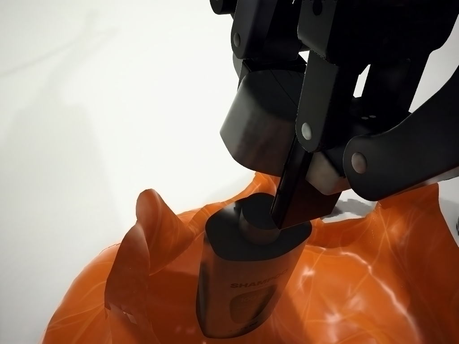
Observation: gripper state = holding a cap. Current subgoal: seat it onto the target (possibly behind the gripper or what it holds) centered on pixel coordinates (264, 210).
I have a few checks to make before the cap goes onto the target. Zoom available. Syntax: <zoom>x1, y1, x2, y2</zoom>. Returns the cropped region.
<zoom>190, 30, 390, 230</zoom>
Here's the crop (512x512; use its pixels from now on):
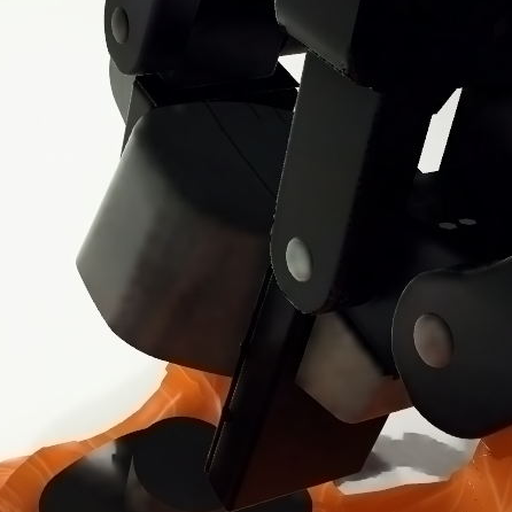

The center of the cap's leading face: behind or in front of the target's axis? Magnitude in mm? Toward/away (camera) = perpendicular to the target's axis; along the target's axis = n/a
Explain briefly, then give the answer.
Bottom at x=236, y=302, target at x=189, y=462
Gap along the axis ≈ 34.0 mm
Pushed straight on, it lands at x=192, y=450
Its miss has a component of 12.5 px away from the viewer
Scale that way ≈ 5.13 px/mm
Offset = 12.5 / 5.13 = 2.4 mm
=> behind, 2.4 mm

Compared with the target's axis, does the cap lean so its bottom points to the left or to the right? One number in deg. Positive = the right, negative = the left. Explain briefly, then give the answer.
Bottom at x=236, y=302
10 mm back along its center line: x=271, y=243
If it were straight, that would be at x=252, y=247
The difference has a component of 16.8 px to the right
At about 7.99 px/mm, that's 16.8 / 7.99 = 2.1 mm
Its tail end leans asin(2.1 / 10) = 12° that way, so its bottom points to the left
=> -12

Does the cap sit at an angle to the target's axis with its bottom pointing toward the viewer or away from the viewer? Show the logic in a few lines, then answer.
Bottom at x=236, y=302
10 mm back along its center line: x=271, y=243
If it were straight, that would be at x=252, y=247
The difference has a component of 11.7 px away from the viewer
At about 5.29 px/mm, that's 11.7 / 5.29 = 2.2 mm
Its tail end leans asin(2.2 / 10) = 13° that way, so its bottom points toward the viewer
=> toward
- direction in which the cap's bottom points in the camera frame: [-0.36, 0.71, 0.60]
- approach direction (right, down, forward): [-0.10, 0.64, 0.76]
